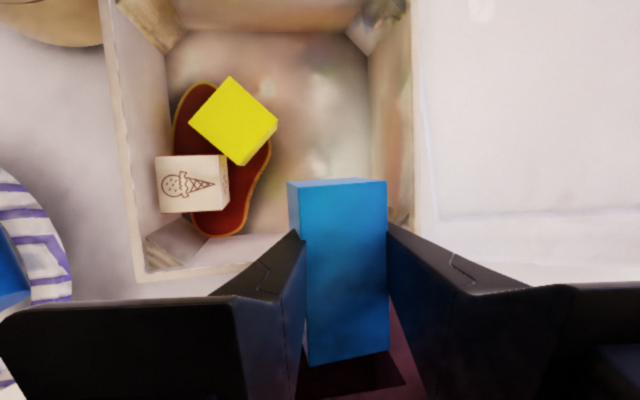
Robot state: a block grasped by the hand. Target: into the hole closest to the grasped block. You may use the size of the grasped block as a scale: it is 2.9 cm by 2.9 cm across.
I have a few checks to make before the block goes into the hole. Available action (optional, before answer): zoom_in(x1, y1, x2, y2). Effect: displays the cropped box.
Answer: zoom_in(230, 100, 530, 400)
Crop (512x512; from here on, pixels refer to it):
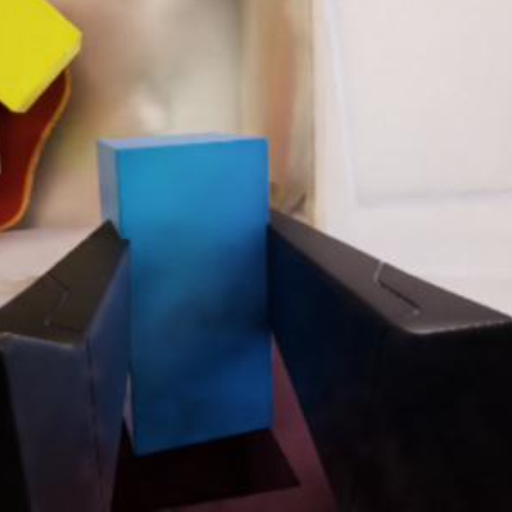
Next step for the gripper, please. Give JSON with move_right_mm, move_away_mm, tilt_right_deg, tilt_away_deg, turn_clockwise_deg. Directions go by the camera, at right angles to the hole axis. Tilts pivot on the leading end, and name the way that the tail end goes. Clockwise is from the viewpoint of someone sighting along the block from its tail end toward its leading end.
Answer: {"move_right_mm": -0.3, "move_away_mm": -11.4, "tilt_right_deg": -1, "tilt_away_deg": 0, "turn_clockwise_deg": 7}
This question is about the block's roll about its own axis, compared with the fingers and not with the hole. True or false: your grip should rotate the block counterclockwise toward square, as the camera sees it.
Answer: False
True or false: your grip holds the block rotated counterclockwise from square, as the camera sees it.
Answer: True
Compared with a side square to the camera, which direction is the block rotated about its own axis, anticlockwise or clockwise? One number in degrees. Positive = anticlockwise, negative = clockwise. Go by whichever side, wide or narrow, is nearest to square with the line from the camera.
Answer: 16
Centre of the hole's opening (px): (186, 436)
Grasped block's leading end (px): (185, 399)
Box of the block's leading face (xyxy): [112, 357, 275, 457]
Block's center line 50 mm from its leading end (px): (174, 180)
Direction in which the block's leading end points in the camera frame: [0.05, 0.99, 0.13]
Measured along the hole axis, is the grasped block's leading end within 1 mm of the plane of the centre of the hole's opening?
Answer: Yes
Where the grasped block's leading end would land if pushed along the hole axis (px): (185, 402)
